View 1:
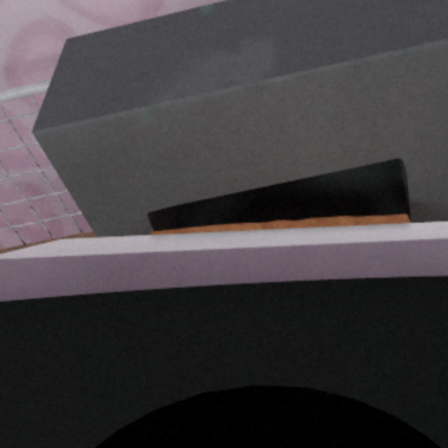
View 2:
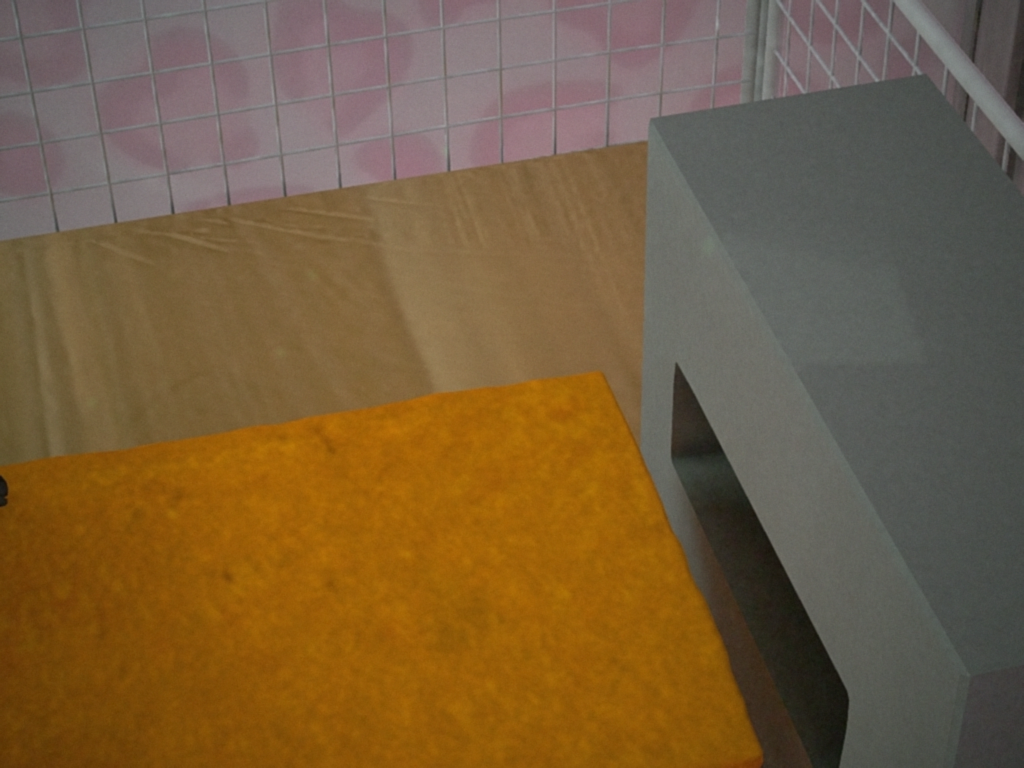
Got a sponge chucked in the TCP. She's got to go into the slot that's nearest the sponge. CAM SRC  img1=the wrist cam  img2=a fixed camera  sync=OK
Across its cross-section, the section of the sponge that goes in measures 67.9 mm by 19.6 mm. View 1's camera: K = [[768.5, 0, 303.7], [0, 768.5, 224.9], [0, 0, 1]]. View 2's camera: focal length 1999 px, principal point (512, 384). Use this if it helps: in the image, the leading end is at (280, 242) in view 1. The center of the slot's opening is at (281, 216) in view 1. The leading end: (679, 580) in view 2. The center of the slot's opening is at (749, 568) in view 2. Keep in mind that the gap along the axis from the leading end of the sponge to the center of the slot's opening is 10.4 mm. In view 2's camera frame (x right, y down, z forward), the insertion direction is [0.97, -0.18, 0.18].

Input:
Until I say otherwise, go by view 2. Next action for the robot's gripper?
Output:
Tilt the sponge's tail end 4° further from the camera, pivoting on its leading end. Roll it 12° anticlockwise, as seen from its tail end. Then guide it straight in.
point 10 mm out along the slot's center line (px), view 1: (281, 241)
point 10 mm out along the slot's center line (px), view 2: (683, 581)
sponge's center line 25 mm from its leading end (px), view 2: (511, 612)
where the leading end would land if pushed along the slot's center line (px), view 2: (749, 566)
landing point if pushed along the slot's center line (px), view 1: (280, 215)
